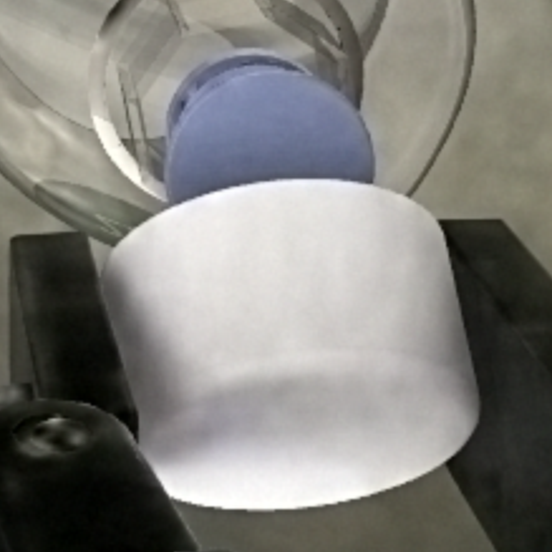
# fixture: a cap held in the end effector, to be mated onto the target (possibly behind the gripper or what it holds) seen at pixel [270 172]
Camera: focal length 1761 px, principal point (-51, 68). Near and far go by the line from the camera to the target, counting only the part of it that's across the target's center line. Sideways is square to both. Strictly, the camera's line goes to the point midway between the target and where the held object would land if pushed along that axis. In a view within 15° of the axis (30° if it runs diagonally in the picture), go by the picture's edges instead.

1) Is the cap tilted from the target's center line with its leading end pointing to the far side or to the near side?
near side

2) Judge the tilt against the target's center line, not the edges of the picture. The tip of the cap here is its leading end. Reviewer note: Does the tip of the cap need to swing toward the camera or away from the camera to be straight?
The tip needs to swing 38° away from the camera.

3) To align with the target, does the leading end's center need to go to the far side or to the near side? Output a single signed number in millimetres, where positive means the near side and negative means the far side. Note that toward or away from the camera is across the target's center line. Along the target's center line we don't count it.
4.8

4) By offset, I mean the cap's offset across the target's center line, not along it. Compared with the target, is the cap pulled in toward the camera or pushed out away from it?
Pushed out

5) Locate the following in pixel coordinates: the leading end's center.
(270, 268)

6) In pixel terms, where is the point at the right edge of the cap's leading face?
(443, 231)

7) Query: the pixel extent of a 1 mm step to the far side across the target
9.7

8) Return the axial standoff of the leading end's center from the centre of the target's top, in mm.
10.4 mm

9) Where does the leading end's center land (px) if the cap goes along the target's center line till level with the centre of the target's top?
(253, 229)

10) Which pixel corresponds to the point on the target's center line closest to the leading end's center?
(287, 207)

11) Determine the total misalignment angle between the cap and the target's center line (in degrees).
40 degrees
